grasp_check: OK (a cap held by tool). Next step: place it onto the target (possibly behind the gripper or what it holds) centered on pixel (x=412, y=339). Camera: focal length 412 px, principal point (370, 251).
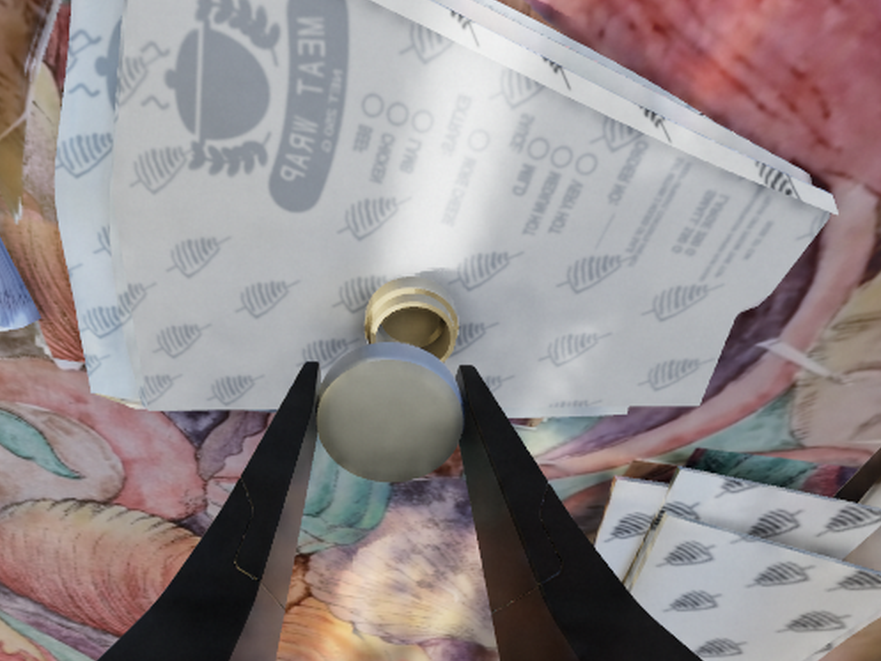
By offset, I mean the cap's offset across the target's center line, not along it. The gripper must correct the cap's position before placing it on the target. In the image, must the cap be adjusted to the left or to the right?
To the right
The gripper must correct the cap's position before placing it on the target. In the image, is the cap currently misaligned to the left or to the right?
To the left
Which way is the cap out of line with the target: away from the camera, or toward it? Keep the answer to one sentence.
It is out of line toward the camera.
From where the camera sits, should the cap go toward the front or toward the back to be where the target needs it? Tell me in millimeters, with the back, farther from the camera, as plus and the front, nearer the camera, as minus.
+11.8 mm
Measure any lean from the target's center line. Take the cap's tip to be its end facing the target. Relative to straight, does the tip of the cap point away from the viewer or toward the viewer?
away
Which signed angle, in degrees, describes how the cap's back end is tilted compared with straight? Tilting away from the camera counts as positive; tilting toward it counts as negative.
-5.1°
